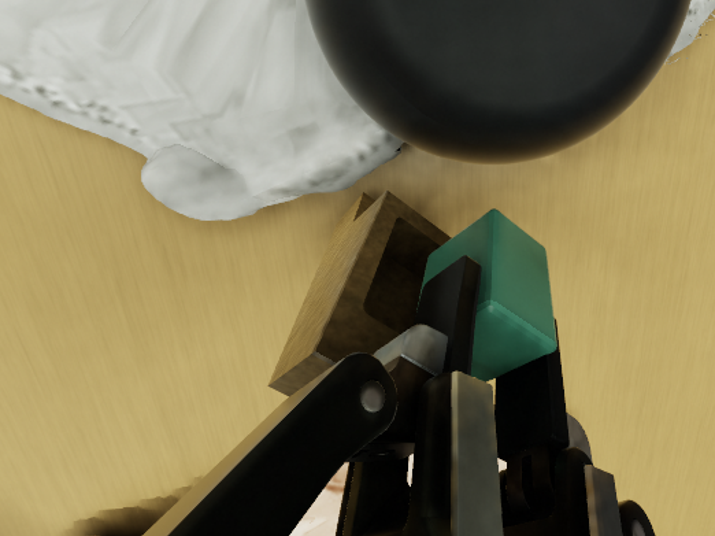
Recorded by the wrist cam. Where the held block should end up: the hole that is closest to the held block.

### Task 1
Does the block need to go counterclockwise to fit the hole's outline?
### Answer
No
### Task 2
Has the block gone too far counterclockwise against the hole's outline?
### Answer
Yes
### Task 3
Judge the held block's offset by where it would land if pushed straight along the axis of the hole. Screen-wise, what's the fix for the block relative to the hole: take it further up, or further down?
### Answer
Take it further up on the screen.
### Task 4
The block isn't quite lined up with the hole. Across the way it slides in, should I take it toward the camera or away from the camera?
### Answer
toward
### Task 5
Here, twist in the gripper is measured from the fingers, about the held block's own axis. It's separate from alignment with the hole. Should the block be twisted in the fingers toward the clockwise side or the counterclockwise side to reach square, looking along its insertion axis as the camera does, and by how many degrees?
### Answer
the clockwise side, 2 degrees
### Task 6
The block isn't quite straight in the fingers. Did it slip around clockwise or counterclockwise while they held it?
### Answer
It slipped around counterclockwise, 2 degrees.
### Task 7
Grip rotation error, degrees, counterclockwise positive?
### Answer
+2°
